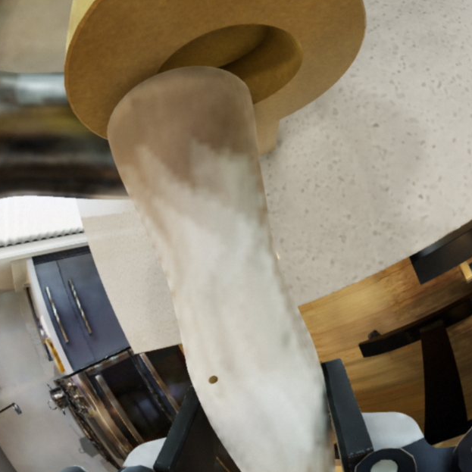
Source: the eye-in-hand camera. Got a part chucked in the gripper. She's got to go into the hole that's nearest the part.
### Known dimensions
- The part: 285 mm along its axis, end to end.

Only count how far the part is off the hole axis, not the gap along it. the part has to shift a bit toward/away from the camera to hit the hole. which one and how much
toward, 2 mm
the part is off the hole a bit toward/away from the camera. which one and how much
away, 2 mm
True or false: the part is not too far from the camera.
False
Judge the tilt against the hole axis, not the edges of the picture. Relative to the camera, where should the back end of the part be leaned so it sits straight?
Toward the camera
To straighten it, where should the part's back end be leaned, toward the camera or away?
It should be leaned toward the camera.
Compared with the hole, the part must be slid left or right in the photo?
Right
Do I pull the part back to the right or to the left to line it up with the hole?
right
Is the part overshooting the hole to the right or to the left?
left
